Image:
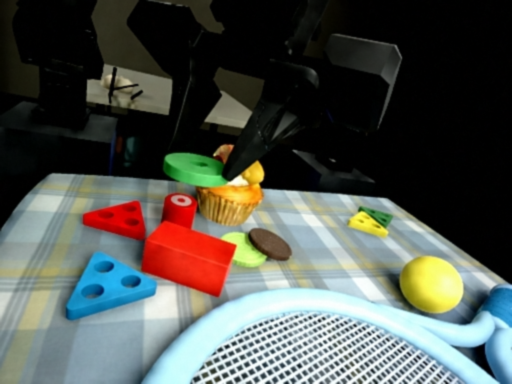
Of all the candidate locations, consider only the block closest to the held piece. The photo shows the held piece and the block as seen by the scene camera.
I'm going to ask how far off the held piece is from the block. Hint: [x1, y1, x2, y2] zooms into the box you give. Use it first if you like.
[80, 110, 270, 300]
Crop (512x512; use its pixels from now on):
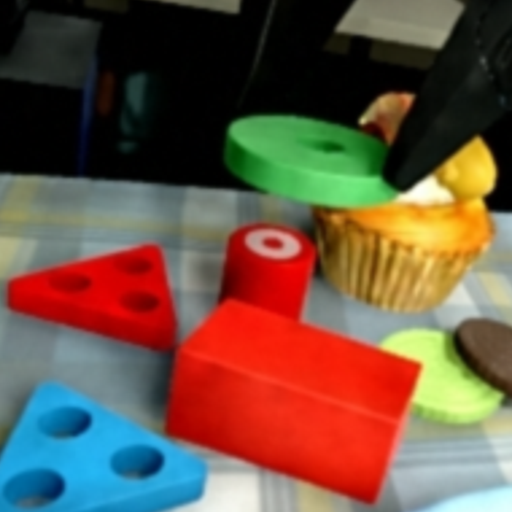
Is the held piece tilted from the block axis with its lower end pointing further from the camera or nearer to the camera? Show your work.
If it were straight, the held piece would be seen about 68° from end-on
It's seen about 71° from end-on
Its upper end leans 71 - 68 = 3° further from the camera, so its lower end points nearer to the camera
Answer: Nearer
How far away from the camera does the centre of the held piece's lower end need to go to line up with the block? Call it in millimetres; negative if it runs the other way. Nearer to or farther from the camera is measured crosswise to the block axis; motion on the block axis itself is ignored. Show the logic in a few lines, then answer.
Lower end at [314, 173], block at [307, 354]
Gap along the axis ≈ 47.6 mm
Pushed straight on, it lands at [281, 331]
Its miss has a component of 17.5 px further from the camera
Scale that way ≈ 2.13 px/mm
Offset = 17.5 / 2.13 = 8.2 mm
Answer: -8.2
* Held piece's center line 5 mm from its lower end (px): [318, 154]
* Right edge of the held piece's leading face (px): [401, 191]
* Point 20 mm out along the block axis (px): [322, 290]
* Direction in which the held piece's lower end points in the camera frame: [-0.25, 0.91, 0.33]
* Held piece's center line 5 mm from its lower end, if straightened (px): [318, 155]
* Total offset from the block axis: 11.4 mm
